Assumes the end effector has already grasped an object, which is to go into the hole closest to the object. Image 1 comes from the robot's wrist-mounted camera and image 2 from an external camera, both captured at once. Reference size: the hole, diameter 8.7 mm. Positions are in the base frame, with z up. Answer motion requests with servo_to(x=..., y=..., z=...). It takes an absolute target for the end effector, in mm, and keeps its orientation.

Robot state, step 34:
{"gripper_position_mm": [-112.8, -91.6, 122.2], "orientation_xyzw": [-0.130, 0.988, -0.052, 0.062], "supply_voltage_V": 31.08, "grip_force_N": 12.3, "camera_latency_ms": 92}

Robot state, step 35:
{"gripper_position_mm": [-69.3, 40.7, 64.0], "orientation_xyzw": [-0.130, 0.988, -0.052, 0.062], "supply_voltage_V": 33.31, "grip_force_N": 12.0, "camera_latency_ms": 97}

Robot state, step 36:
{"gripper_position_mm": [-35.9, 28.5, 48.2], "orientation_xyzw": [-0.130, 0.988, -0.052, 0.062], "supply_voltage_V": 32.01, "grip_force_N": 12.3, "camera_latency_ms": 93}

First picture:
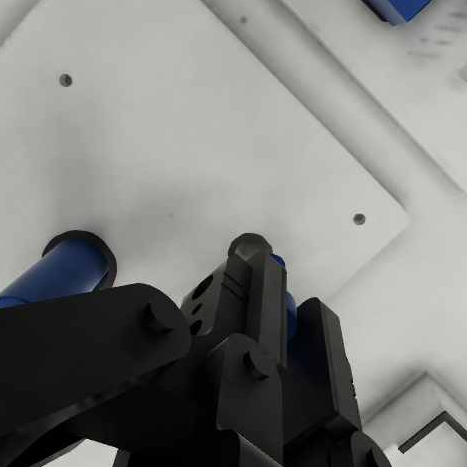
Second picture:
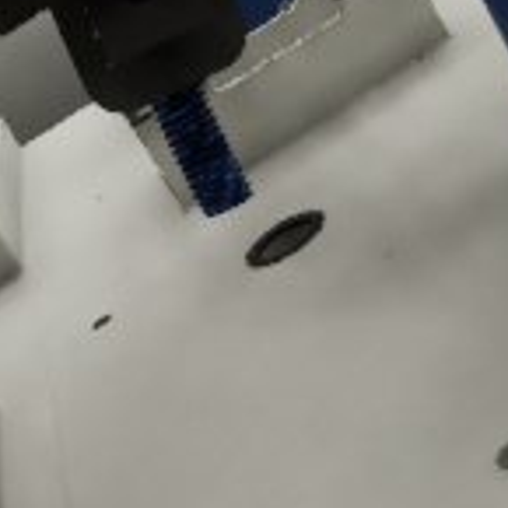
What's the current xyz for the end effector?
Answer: [-35.9, 28.5, 48.2]
